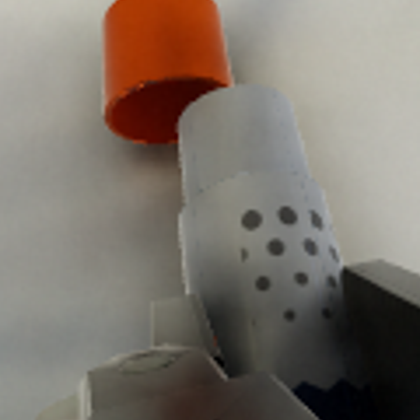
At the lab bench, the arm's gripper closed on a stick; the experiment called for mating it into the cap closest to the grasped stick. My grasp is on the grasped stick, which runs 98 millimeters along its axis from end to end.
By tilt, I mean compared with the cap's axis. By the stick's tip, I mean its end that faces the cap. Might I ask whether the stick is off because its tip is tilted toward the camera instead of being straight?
No
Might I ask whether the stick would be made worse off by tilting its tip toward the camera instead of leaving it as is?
No
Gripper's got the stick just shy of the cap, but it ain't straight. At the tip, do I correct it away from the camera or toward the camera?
Toward
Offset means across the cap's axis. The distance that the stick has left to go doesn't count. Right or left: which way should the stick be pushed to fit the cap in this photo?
It should be pushed to the left.
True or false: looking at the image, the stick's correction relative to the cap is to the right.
False
